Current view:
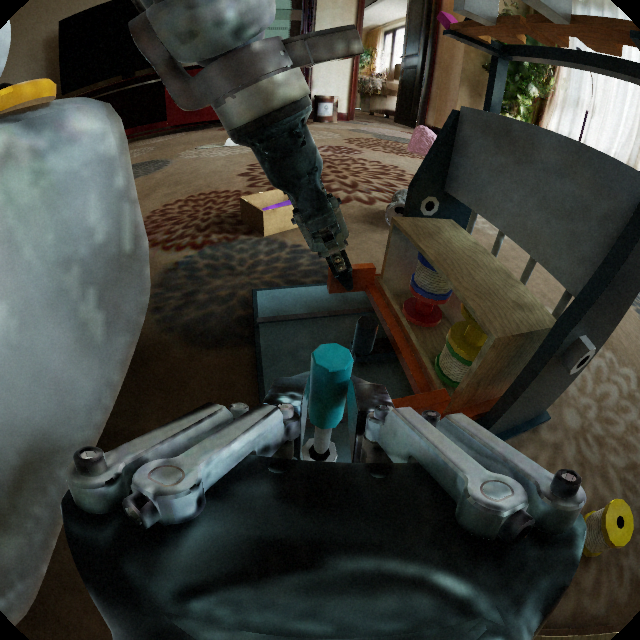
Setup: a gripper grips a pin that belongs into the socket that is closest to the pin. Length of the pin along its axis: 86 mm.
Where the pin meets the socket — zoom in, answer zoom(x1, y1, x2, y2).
zoom(280, 410, 380, 510)
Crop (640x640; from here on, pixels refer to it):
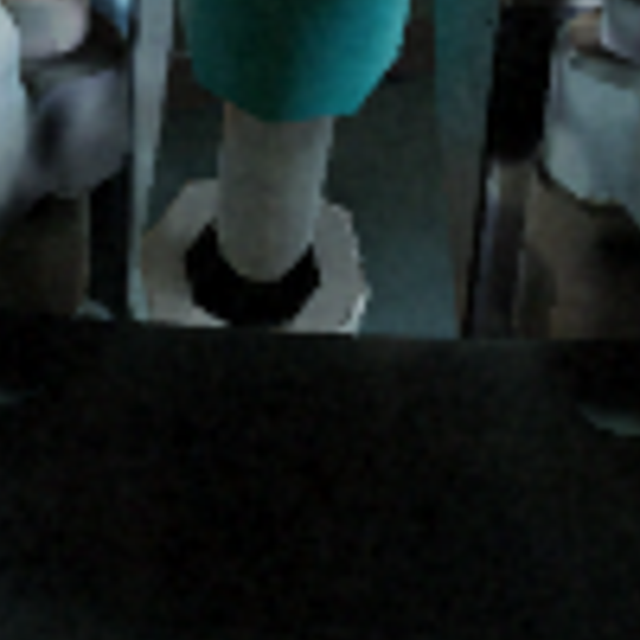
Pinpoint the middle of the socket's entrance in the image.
(252, 269)
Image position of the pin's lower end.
(259, 259)
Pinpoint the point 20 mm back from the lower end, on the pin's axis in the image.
(272, 160)
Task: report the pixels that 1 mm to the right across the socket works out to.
10.0
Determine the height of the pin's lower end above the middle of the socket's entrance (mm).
2.0
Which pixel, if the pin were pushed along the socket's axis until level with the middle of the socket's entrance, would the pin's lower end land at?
(258, 266)
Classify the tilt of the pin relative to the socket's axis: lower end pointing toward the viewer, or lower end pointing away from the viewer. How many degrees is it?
5° toward
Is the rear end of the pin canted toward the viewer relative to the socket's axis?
no
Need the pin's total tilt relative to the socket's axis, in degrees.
5
